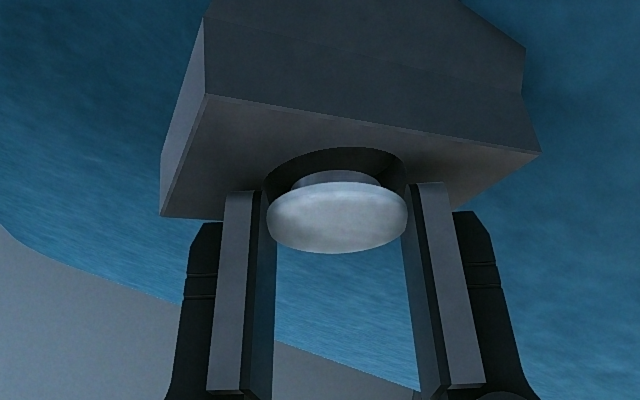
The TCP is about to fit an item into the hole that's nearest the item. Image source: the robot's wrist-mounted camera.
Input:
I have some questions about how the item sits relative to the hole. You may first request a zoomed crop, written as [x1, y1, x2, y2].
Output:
[270, 60, 520, 310]
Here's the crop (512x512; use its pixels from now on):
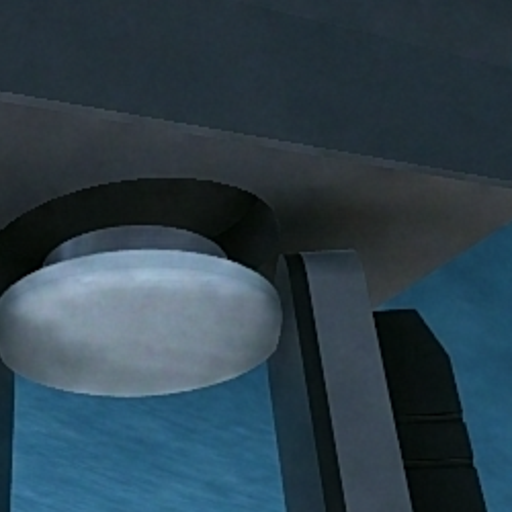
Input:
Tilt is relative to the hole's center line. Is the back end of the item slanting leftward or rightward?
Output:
It slants leftward.
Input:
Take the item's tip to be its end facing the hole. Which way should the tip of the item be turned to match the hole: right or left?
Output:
Left
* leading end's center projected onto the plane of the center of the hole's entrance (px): [132, 257]
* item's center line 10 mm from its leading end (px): [138, 362]
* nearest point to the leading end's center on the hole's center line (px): [133, 271]
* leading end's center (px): [134, 271]
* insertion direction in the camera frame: [-0.12, -0.90, 0.42]
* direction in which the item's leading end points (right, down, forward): [-0.03, -0.90, 0.44]
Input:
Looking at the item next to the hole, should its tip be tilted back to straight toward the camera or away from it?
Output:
Its tip should be tilted back toward the camera.
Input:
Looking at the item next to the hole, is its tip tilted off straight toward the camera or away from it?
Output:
Its tip is tilted off away from the camera.
